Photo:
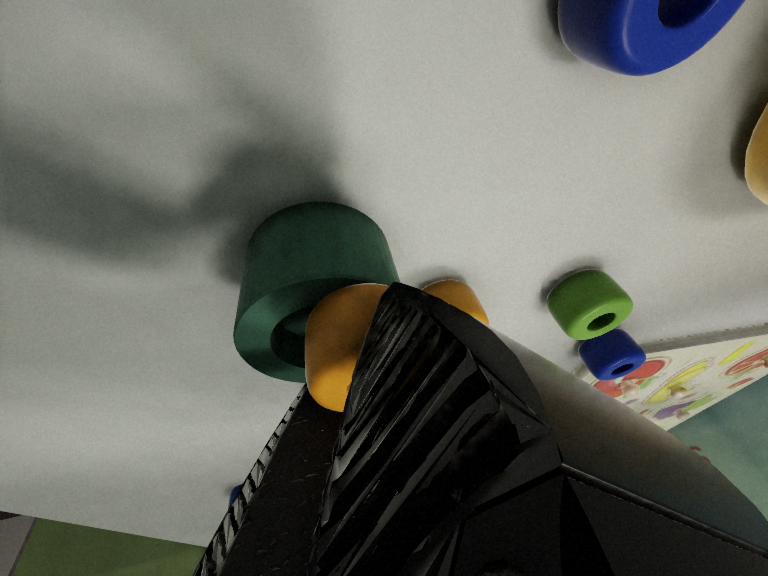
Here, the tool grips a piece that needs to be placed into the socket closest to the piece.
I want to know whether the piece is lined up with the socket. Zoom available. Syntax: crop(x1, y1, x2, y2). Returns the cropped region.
crop(170, 110, 540, 480)
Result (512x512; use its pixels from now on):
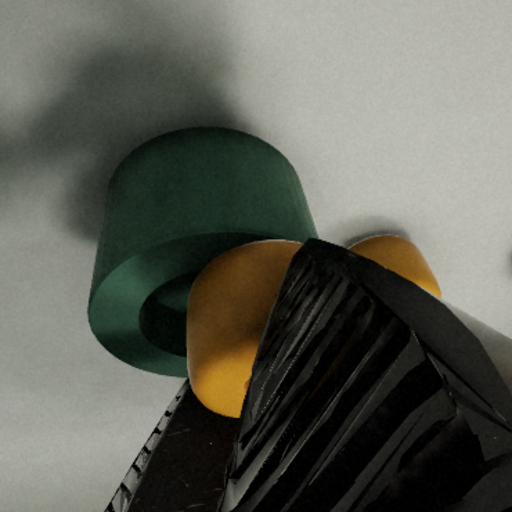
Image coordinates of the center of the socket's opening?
(218, 318)
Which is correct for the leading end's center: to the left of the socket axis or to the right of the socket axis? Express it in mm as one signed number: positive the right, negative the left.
9.3
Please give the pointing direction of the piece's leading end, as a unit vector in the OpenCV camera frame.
[-0.18, -0.72, 0.67]
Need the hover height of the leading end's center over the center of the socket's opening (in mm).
0.2
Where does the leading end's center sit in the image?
(265, 287)
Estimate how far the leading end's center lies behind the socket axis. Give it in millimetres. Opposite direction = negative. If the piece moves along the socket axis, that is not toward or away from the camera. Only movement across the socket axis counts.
-7.5
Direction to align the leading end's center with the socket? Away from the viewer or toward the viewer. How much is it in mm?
7.5 mm away
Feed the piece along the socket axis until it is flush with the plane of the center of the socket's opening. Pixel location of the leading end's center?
(265, 286)
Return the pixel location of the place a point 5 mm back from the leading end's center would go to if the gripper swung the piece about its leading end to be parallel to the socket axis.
(269, 309)
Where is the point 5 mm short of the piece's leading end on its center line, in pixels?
(269, 309)
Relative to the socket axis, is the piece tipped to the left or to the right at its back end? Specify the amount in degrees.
0.7 deg left
